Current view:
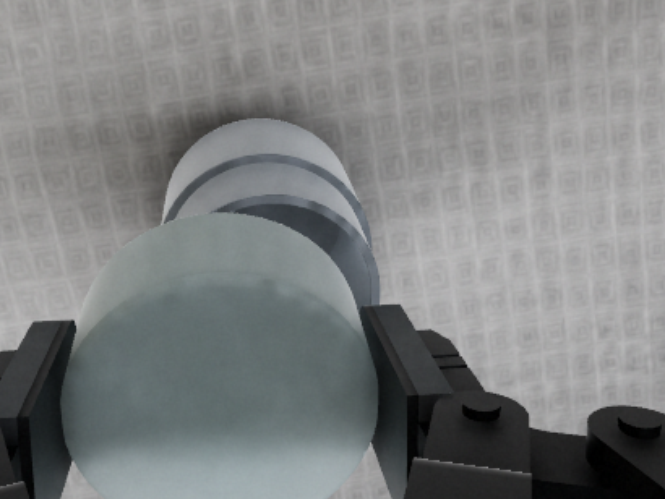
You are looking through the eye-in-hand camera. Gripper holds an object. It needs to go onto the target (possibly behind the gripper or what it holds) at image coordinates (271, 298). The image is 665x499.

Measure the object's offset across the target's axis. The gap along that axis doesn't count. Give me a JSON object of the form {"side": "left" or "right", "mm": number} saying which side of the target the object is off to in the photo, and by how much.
{"side": "left", "mm": 10.5}

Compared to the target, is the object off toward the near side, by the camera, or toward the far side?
Toward the near side, 0.8 mm.

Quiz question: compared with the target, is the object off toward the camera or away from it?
Toward it

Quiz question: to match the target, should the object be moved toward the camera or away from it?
Away from it

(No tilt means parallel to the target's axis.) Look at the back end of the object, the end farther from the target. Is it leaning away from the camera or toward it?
Away
